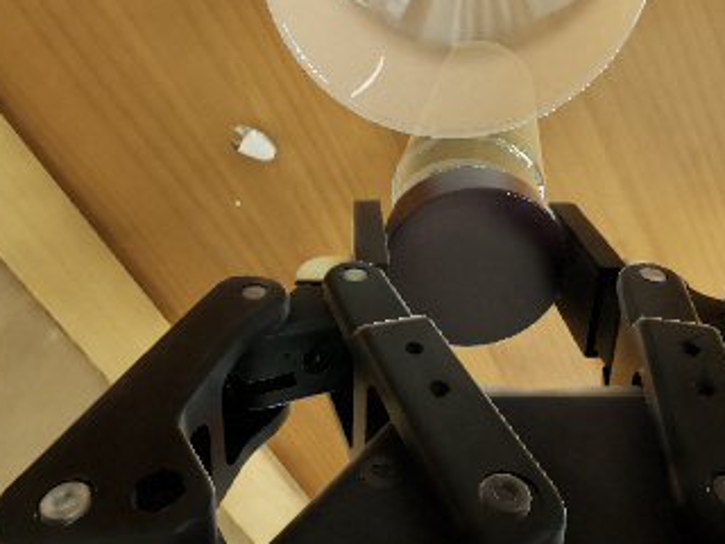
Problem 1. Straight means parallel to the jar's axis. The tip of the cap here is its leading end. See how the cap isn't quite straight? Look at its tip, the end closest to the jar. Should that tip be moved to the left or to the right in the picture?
Right

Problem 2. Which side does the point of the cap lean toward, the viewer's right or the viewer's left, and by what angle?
The viewer's left, 11.4°

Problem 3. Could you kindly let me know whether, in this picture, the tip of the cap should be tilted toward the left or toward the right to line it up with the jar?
The tip should be tilted toward the right.

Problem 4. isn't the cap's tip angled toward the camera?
no

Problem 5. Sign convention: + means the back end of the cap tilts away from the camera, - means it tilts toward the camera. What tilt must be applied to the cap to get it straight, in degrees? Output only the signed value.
+5.0

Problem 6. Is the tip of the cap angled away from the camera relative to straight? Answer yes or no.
yes

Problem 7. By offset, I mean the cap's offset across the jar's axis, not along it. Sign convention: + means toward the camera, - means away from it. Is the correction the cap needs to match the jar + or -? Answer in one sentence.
The correction is +.

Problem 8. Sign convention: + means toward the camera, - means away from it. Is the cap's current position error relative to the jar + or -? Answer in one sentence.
The error is -.

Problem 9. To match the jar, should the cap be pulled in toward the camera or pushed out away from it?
Pulled in
